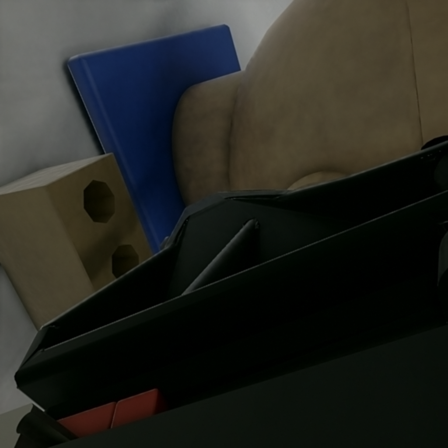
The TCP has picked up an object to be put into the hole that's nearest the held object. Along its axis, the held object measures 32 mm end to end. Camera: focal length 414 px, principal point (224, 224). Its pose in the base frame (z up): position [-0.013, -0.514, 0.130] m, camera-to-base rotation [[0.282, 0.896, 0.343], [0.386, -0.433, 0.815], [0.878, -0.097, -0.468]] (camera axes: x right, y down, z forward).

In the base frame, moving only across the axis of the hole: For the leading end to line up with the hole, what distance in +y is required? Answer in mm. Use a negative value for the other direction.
-5.6
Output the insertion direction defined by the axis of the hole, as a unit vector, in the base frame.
[0.00, 0.00, -1.00]
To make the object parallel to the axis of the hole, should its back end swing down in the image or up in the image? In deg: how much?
down, 10.0°
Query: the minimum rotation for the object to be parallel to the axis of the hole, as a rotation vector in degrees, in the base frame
[3, 10, 0]
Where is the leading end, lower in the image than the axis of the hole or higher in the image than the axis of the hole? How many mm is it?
higher, 4.3 mm
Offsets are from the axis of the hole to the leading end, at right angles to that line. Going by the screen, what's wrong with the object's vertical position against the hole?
It's high
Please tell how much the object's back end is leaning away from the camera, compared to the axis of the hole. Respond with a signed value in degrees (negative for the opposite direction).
-2.2
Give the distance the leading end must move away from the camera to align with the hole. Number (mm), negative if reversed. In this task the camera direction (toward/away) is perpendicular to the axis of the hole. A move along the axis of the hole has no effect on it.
-4.1
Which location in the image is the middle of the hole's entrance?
(126, 264)
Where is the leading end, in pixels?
(161, 248)
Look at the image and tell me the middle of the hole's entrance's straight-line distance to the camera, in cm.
14.1 cm
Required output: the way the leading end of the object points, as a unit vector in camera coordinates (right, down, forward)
[-0.83, 0.27, 0.48]
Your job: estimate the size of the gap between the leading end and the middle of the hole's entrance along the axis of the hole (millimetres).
11.9 mm
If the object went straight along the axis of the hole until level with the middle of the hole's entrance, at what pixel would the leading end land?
(133, 250)
